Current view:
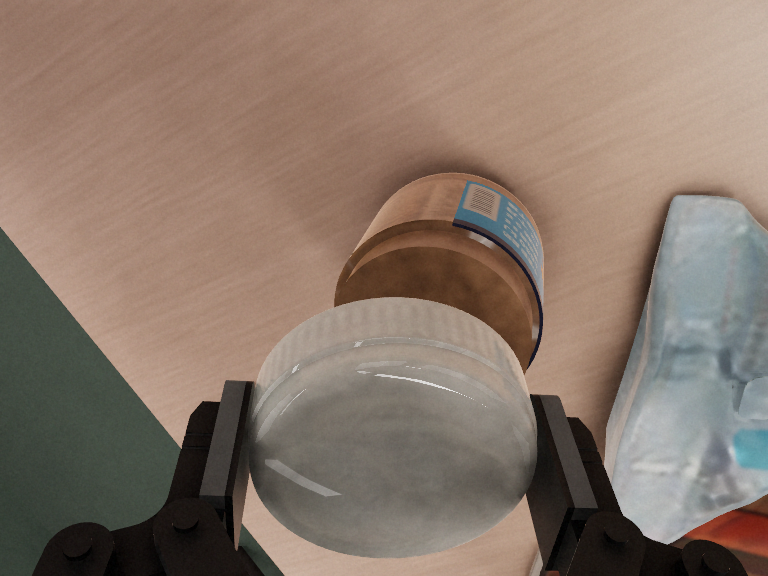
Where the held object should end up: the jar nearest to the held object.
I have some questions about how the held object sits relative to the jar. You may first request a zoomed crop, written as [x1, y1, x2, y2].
[200, 116, 660, 576]
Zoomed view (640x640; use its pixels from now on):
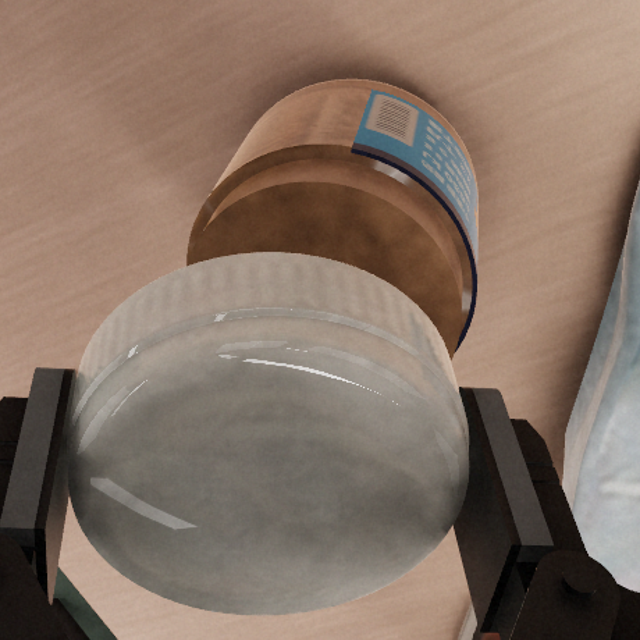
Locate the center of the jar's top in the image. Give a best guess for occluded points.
[318, 311]
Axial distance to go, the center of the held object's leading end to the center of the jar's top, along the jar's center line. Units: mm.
37.6 mm
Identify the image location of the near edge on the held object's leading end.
[317, 254]
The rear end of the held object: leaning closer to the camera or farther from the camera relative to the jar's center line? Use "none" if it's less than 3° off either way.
farther
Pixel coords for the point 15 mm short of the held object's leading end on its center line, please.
[268, 463]
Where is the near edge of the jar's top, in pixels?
[359, 187]
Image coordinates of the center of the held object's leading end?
[265, 401]
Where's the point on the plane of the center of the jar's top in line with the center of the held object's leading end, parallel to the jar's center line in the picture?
[298, 303]
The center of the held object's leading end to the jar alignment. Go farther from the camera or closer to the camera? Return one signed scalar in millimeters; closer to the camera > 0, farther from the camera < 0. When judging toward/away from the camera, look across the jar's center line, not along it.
-0.4
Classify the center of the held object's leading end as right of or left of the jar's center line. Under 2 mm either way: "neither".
left
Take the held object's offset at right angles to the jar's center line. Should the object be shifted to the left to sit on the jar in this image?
No
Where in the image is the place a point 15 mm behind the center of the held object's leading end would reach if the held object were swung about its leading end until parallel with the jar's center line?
[247, 451]
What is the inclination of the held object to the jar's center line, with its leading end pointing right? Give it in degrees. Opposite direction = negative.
-15
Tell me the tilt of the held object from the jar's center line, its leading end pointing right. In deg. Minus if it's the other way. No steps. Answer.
-15
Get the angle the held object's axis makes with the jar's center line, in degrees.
16
